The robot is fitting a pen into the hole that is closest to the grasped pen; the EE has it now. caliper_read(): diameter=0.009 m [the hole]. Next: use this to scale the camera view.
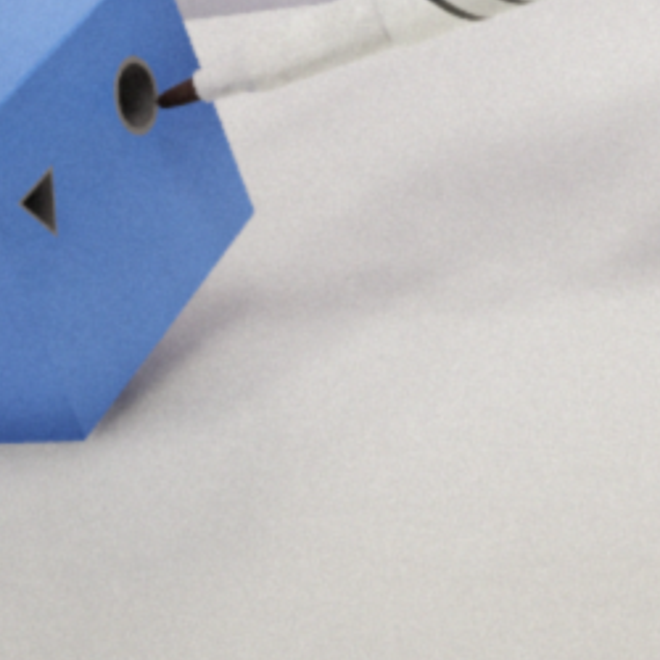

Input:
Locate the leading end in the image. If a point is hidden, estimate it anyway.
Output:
(157, 103)

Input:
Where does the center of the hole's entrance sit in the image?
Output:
(136, 95)

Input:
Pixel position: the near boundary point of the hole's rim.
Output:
(118, 97)

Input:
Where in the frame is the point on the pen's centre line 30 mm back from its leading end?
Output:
(352, 29)

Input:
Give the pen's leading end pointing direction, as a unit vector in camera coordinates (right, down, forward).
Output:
[-0.88, 0.33, 0.33]

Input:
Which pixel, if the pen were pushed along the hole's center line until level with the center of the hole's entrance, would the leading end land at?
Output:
(141, 105)

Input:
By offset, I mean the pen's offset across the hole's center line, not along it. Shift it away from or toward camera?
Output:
Toward

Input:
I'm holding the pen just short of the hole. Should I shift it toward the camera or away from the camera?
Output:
I should shift it toward the camera.

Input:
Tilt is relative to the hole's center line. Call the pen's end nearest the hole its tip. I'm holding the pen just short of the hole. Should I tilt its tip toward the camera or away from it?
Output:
Away from the camera.

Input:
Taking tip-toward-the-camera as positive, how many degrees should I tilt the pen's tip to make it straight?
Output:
-6.9 degrees

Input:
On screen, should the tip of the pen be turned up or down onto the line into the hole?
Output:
up

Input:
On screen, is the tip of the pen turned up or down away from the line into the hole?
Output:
down

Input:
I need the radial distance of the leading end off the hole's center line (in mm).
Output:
1.7 mm
